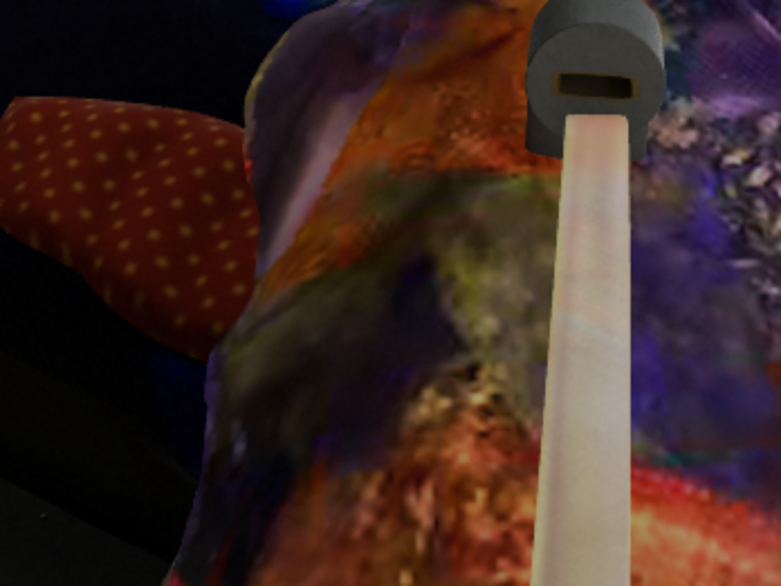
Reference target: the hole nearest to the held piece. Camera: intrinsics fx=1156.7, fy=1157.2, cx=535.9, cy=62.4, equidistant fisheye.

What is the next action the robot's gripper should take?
Roll the held piece 3 degrees clockwise, as seen from its back end. Then guide it straight in.
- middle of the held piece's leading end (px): [597, 117]
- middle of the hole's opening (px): [595, 86]
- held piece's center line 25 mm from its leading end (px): [596, 158]
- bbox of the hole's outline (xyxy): [557, 73, 632, 98]
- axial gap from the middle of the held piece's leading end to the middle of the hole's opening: 0.023 m
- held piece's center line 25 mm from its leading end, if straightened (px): [597, 157]
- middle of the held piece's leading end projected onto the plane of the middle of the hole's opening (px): [597, 83]
